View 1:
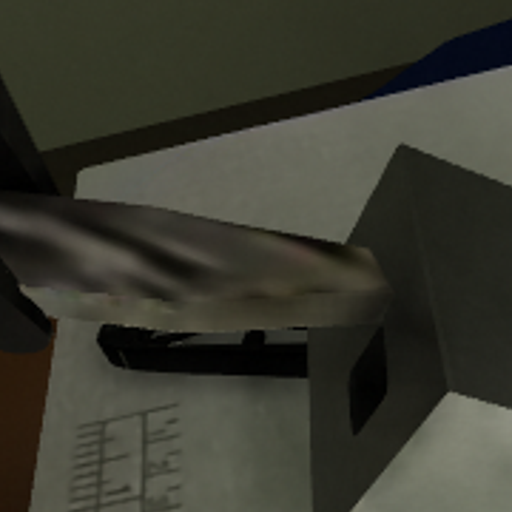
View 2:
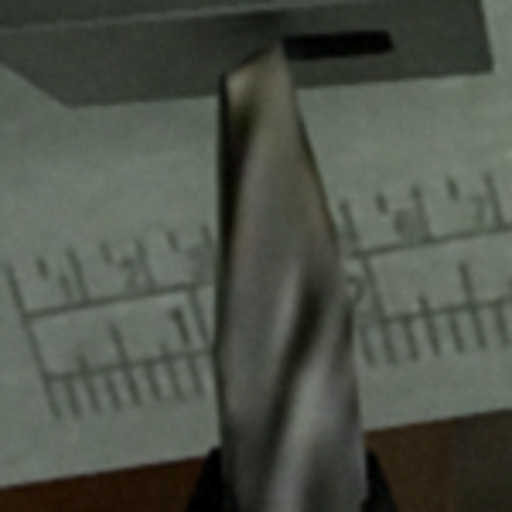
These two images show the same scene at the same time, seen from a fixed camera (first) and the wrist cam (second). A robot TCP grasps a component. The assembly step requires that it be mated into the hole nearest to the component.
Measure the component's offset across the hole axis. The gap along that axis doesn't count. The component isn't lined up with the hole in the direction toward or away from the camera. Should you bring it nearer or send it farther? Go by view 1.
Farther
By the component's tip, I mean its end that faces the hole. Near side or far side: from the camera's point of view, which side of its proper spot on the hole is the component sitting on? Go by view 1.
Near side
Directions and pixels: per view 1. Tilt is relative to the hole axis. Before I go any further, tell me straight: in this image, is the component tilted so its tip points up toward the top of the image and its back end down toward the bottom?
Yes
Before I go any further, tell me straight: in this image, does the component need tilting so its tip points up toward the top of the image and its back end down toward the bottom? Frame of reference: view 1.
No
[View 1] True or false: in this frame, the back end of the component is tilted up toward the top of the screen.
False
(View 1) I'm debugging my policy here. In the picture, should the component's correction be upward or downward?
Downward
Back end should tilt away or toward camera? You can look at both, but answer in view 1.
toward
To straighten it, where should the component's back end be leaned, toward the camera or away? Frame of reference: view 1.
It should be leaned toward the camera.
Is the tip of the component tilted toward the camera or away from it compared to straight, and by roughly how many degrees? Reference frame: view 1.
Toward the camera, 11°
